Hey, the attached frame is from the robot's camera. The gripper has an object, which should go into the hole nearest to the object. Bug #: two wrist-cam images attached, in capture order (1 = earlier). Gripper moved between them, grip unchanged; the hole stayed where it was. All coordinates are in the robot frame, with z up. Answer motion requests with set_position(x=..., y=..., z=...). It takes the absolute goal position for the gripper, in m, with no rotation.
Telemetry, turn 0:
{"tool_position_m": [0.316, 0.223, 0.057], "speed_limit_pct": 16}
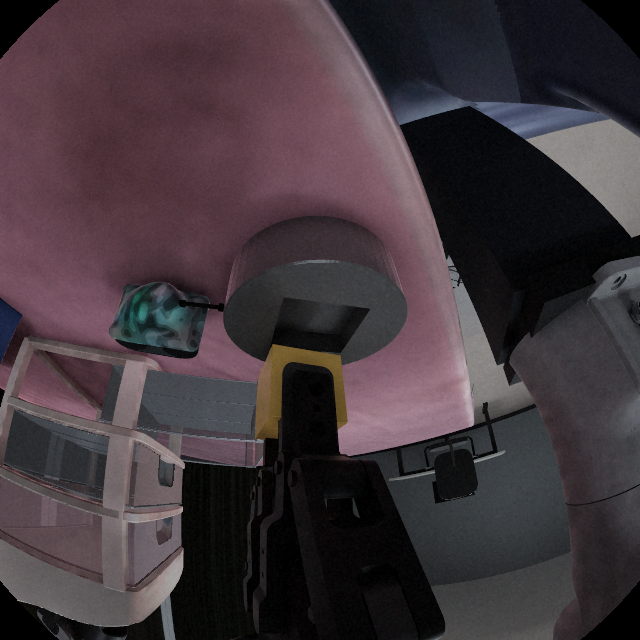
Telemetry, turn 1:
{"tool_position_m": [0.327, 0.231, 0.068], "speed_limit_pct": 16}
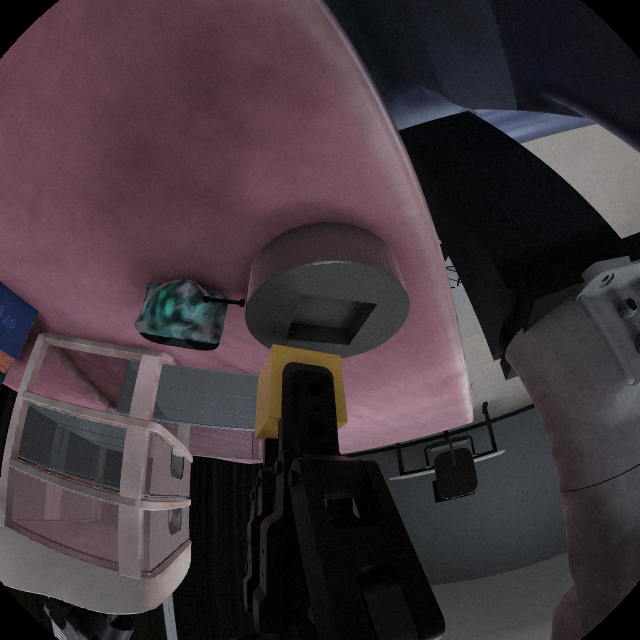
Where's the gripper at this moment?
[0.327, 0.231, 0.068]
